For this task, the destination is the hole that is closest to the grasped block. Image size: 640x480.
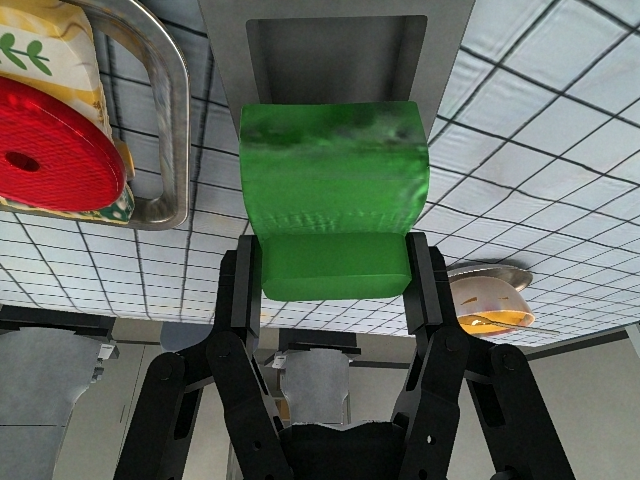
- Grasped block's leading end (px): (327, 160)
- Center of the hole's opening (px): (334, 97)
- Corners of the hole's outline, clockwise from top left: (243, 19), (430, 14), (396, 149), (269, 152)
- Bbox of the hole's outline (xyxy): [243, 14, 430, 152]
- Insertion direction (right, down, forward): [-0.02, -0.86, 0.50]
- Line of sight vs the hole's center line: 37.0°
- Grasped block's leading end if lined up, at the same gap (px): (336, 136)
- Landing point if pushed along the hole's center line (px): (325, 121)
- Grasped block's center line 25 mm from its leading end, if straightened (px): (328, 205)
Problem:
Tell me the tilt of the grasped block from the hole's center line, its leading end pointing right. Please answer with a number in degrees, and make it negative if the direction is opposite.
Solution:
-0.8
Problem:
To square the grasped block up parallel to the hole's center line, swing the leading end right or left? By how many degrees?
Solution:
0.8° right
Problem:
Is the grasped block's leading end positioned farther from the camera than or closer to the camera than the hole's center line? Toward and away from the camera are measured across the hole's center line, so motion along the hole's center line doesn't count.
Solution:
Farther
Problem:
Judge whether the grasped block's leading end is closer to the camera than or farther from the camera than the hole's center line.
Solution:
Farther
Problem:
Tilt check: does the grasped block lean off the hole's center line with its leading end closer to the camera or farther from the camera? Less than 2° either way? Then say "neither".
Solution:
Closer
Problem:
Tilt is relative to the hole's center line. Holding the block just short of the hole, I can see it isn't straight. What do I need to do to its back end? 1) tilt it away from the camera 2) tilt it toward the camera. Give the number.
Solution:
2
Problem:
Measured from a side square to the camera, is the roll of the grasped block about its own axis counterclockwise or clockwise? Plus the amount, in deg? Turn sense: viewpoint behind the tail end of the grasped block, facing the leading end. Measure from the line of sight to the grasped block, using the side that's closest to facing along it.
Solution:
3.7° clockwise
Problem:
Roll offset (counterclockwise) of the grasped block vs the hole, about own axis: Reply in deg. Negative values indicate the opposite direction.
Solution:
-1.3
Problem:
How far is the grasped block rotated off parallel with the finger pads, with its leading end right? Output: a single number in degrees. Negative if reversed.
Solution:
-0.5
